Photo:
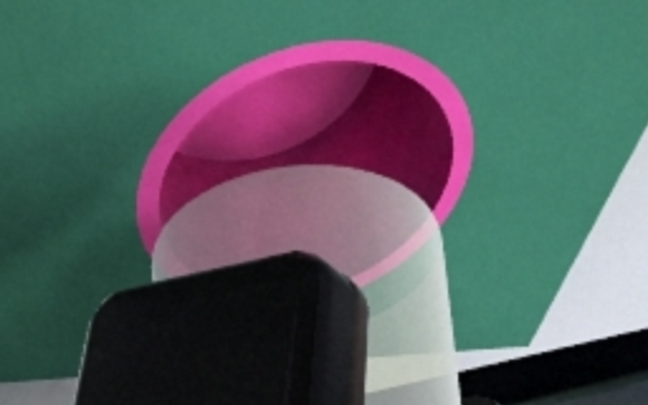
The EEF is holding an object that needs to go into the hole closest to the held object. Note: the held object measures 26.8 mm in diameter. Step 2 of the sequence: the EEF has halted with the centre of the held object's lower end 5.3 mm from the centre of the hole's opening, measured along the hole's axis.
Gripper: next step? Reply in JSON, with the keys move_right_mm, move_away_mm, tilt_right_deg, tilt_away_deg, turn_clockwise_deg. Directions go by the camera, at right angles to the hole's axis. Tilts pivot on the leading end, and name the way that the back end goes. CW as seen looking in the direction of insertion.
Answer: {"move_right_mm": 3.6, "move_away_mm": -2.5, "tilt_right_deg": 12, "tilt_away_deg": -5, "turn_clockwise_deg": 0}
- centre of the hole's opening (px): (310, 188)
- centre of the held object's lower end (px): (298, 258)
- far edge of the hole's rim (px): (347, 279)
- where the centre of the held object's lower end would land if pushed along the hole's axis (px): (282, 220)
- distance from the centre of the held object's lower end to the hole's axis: 0.0044 m
